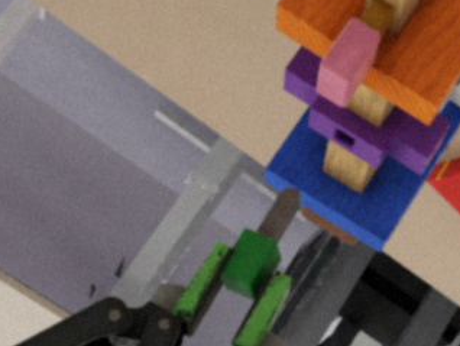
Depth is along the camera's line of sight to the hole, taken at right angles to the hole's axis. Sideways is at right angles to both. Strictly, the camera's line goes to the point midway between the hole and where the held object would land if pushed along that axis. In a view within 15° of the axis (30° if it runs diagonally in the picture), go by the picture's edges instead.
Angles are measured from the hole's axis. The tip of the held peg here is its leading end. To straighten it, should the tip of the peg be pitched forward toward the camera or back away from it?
The tip should be pitched forward toward the camera.

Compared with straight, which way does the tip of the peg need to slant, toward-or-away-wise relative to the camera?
Toward the camera

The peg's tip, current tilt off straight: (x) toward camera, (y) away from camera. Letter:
y

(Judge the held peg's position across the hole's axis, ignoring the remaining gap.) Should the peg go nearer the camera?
Yes

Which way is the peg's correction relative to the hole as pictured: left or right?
Right

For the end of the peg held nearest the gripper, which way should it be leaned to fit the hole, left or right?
left

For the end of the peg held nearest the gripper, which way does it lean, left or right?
right
